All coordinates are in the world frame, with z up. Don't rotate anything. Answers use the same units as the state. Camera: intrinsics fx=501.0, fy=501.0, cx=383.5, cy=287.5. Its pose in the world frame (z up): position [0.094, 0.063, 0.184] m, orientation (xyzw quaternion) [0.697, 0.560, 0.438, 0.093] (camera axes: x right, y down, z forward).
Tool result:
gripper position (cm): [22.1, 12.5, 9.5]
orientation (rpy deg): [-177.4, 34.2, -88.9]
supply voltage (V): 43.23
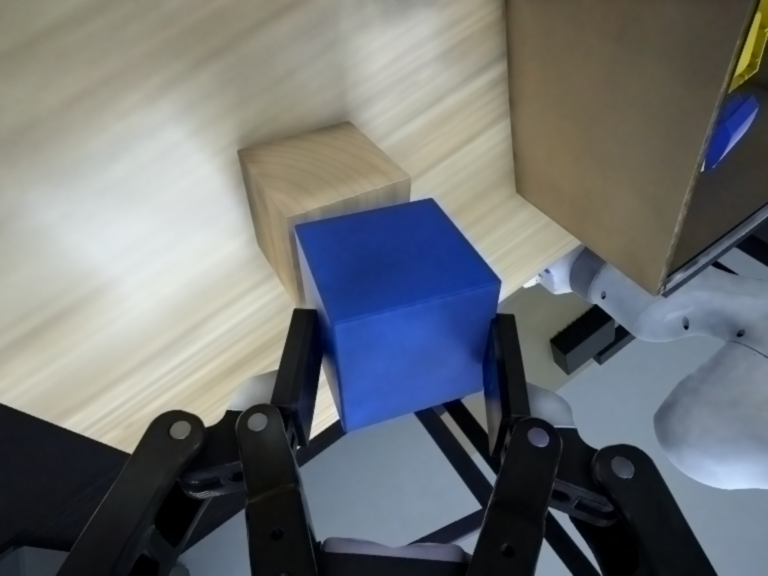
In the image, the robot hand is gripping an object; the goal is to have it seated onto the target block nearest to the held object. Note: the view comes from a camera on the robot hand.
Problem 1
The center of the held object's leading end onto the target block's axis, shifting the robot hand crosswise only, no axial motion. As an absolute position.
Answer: [22.1, 12.5, 9.5]
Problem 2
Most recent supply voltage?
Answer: 43.23 V
